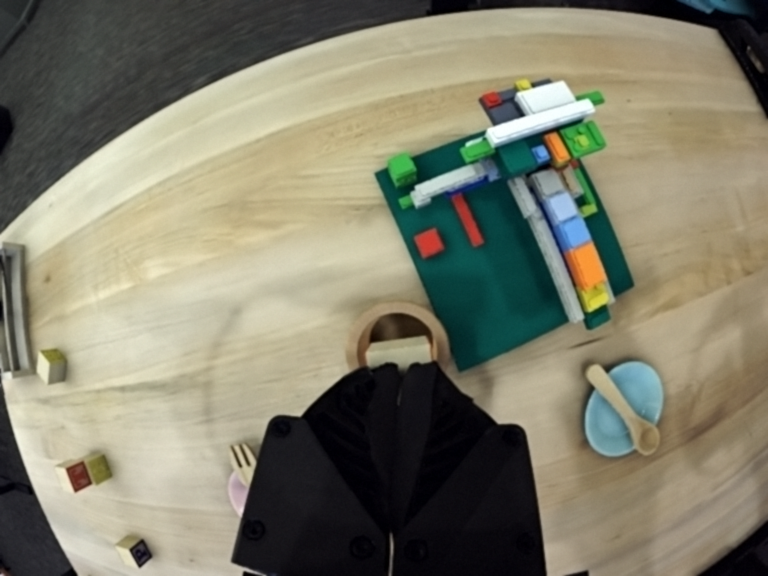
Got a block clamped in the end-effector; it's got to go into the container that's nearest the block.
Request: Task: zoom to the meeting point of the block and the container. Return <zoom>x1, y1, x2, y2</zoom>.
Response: <zoom>310, 270, 510, 470</zoom>
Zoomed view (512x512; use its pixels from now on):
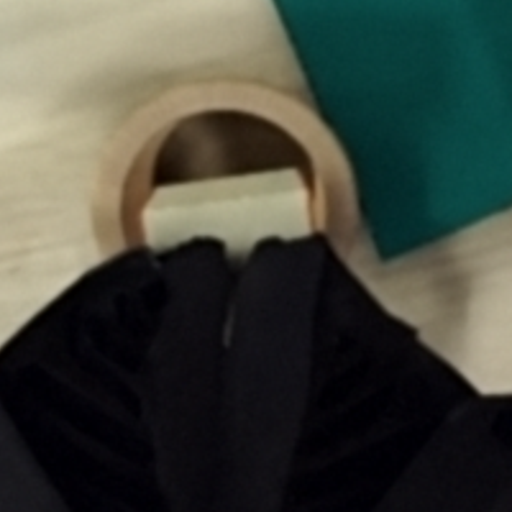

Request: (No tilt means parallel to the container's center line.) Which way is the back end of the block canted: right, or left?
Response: It's canted right.

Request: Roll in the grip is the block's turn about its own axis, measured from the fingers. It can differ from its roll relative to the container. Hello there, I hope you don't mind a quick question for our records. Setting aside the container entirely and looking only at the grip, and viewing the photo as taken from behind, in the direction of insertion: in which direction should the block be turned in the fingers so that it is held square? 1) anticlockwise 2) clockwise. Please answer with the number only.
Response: 2

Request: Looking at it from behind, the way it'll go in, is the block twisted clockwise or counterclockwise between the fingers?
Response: counterclockwise

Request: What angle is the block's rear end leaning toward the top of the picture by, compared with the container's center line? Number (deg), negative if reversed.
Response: -1.6

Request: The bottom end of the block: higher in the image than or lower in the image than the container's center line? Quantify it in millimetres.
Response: Lower, 5.8 mm

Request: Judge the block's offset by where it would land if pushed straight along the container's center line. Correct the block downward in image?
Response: No

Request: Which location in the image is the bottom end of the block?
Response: (236, 245)

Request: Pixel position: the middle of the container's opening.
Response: (223, 212)

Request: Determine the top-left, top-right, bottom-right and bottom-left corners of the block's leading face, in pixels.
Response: (153, 187), (299, 167), (316, 301), (174, 320)

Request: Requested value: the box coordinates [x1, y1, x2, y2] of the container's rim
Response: [121, 109, 325, 310]

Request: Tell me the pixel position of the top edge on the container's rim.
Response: (223, 109)

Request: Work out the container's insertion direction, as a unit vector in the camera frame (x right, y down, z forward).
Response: [0.09, 0.03, 1.00]

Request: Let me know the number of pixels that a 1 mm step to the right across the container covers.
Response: 4.6

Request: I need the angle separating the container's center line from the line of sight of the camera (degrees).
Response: 9.3°

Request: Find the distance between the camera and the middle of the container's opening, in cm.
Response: 19.2 cm

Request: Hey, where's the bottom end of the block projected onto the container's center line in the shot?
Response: (220, 218)

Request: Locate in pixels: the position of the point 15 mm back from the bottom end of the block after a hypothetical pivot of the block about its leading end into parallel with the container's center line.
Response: (232, 260)

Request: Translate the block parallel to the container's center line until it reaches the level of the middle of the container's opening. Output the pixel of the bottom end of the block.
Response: (237, 238)
